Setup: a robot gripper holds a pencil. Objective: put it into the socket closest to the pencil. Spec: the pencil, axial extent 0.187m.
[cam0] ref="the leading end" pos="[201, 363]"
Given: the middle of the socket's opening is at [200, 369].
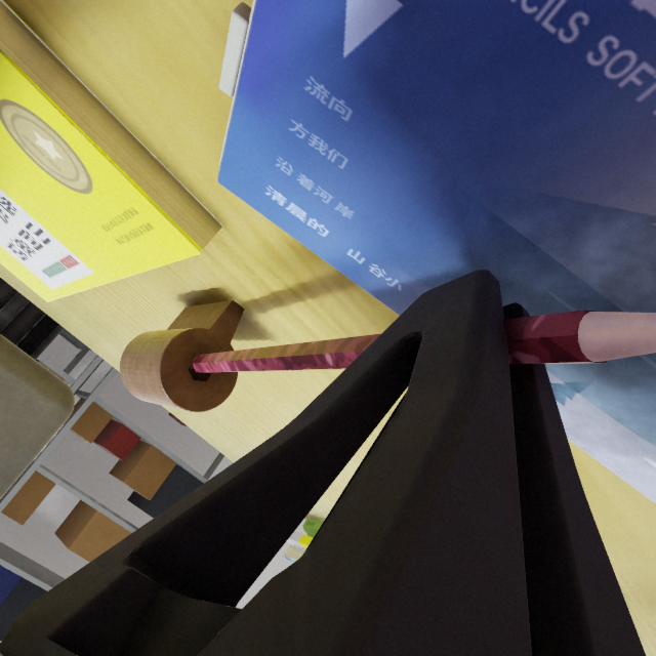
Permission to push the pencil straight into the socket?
Not yet. Swing the pencil's tail end 7° further from the camera, pivoting on its leading end. Move the pencil 2.2 mm toward the bottom of the picture and 1.2 mm further from the camera. Then push it straight in.
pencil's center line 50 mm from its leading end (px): [251, 360]
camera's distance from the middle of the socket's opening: 22.6 cm
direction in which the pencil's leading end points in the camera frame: [-0.47, 0.07, 0.88]
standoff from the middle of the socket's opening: 3.1 mm
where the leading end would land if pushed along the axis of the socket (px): [198, 363]
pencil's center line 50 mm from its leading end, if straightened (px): [269, 367]
